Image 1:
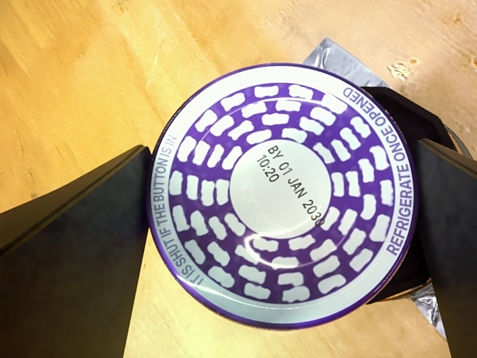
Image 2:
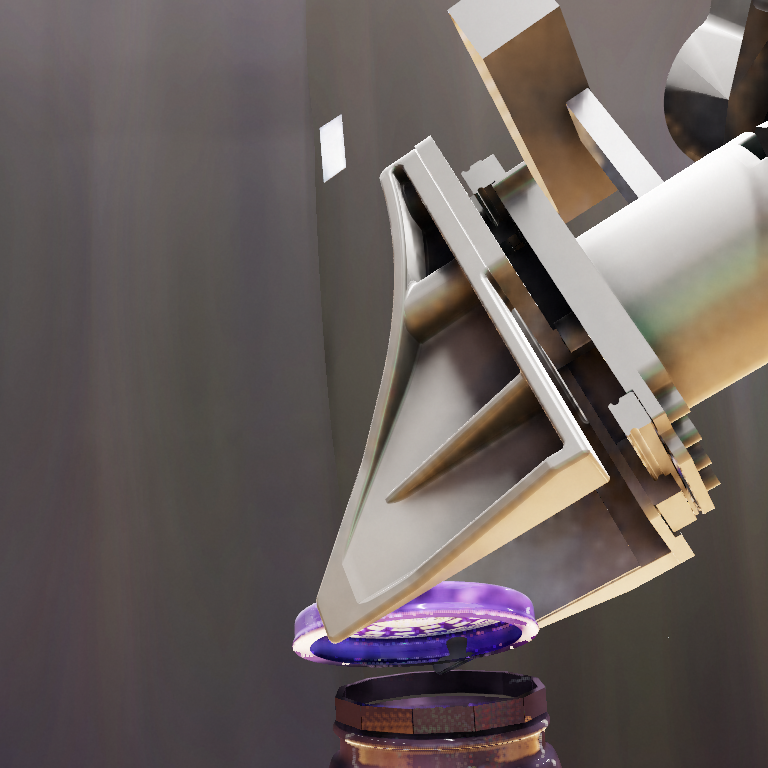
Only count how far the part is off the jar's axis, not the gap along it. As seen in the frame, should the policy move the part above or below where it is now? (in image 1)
Above
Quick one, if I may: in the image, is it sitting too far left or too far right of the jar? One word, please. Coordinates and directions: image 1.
left
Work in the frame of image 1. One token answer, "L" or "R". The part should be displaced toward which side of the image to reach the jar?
R
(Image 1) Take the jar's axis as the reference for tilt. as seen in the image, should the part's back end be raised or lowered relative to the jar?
it should be lowered.
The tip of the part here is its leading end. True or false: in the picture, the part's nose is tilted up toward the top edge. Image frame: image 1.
False
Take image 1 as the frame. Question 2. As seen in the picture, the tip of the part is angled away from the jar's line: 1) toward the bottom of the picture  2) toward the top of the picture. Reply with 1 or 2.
1
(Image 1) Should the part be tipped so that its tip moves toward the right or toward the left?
Its tip should move toward the right.
